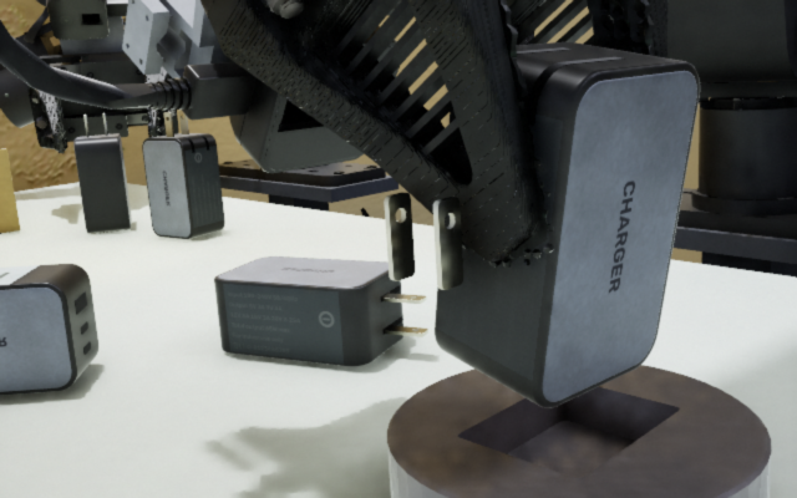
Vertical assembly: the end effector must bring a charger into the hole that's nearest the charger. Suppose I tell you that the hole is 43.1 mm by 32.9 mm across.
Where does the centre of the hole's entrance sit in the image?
(570, 421)
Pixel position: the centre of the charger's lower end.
(543, 361)
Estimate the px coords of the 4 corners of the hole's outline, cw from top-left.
(454, 435), (563, 377), (682, 408), (580, 479)
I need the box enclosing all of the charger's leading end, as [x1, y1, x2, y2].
[441, 317, 645, 415]
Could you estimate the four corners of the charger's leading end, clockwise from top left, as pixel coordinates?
(441, 355), (543, 317), (645, 366), (543, 415)
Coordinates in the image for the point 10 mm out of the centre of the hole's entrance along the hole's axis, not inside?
(569, 380)
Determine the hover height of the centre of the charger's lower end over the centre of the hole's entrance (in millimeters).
17 mm
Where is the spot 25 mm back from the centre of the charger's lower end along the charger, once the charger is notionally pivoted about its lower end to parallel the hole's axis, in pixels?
(540, 249)
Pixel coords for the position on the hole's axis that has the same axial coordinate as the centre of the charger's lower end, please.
(569, 350)
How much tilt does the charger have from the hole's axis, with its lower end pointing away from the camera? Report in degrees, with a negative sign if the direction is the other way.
+7
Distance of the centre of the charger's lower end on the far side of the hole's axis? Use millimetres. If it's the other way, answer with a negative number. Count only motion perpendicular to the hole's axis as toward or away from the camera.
-7
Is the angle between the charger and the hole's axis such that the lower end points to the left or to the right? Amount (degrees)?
Left, 8°
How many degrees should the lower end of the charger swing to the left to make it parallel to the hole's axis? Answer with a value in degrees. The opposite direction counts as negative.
-8
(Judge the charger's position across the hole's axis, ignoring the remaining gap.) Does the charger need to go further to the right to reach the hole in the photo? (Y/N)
Y
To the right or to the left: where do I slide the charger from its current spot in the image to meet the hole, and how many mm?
To the right, 6 mm
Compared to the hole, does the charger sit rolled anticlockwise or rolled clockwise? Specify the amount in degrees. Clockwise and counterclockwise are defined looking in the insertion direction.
Clockwise, 6°
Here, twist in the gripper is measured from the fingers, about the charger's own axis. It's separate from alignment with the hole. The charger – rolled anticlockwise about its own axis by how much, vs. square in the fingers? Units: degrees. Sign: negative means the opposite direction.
-1
